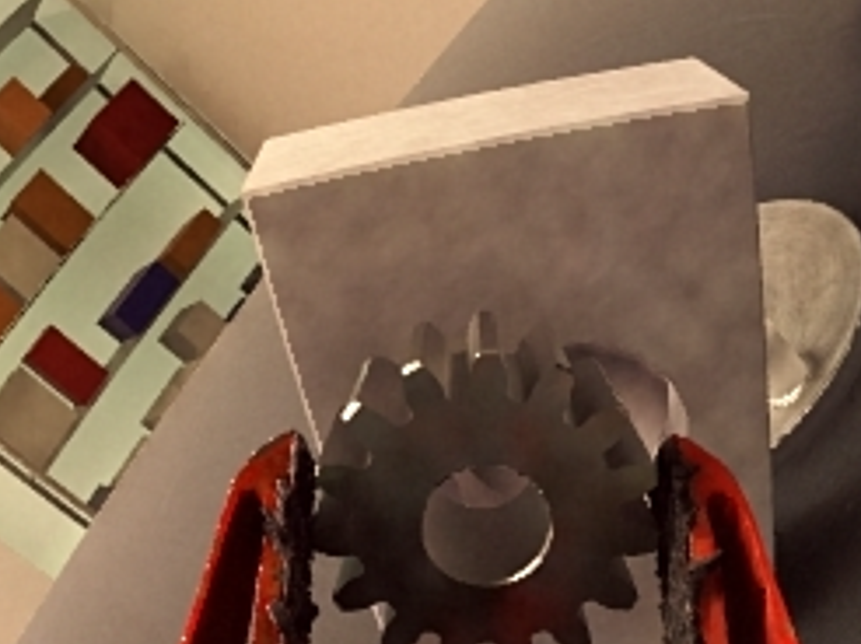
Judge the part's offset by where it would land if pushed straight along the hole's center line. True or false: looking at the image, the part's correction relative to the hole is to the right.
True
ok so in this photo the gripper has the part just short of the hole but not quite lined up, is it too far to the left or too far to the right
too far to the left
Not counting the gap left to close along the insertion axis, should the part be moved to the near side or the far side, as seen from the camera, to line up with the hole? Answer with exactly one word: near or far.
far
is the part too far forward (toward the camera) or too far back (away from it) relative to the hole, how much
too far forward, 28 mm
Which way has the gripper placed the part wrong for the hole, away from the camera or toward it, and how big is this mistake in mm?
Toward the camera, 28 mm.
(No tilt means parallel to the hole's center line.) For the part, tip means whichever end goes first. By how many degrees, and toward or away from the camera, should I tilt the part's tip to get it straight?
15 degrees, toward the camera.
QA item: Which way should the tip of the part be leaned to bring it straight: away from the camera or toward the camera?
The tip should be leaned 15° toward the camera.
